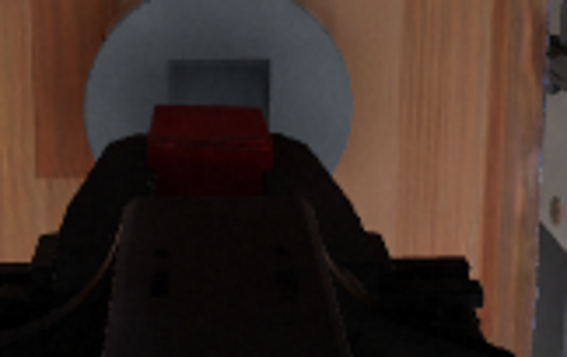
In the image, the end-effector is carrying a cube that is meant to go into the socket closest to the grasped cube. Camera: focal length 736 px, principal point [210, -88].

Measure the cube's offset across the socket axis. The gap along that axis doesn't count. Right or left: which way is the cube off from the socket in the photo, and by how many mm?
Left, 4.3 mm
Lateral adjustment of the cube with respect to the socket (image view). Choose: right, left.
Right
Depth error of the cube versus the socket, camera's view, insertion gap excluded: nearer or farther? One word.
farther
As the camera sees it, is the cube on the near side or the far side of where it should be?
the far side
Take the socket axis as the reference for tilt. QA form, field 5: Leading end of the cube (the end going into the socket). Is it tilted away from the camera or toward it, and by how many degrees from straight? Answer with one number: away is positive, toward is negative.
8°
